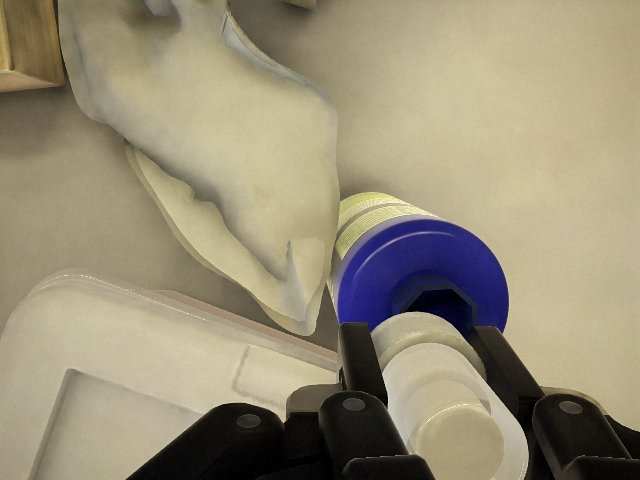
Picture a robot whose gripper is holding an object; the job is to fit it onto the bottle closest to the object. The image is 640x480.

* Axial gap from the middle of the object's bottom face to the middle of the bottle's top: 14.7 mm
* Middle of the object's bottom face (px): (413, 367)
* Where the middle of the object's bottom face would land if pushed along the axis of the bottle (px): (403, 350)
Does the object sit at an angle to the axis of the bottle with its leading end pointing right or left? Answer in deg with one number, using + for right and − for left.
0
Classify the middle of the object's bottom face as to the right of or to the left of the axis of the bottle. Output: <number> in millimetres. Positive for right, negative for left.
-9.4
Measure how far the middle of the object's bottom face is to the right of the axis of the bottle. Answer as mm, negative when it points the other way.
-9.4
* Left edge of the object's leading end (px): (357, 367)
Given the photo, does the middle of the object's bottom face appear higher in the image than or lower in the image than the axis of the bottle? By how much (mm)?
7.2 mm lower
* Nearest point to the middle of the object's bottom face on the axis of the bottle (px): (452, 337)
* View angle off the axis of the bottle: 19°
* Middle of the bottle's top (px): (439, 322)
